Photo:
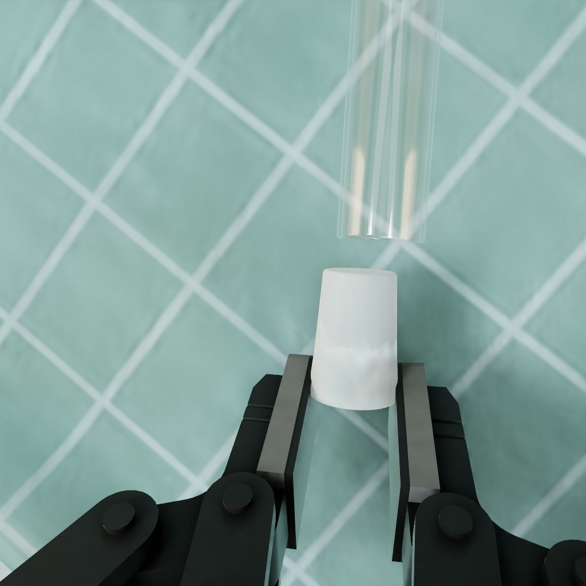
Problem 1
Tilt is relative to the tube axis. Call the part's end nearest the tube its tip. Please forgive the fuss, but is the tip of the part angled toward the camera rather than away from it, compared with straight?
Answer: Yes
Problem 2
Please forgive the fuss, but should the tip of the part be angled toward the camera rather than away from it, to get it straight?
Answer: No
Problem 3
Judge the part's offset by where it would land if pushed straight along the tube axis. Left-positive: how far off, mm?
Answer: 3.9 mm
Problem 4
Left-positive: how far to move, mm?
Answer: -3.9 mm
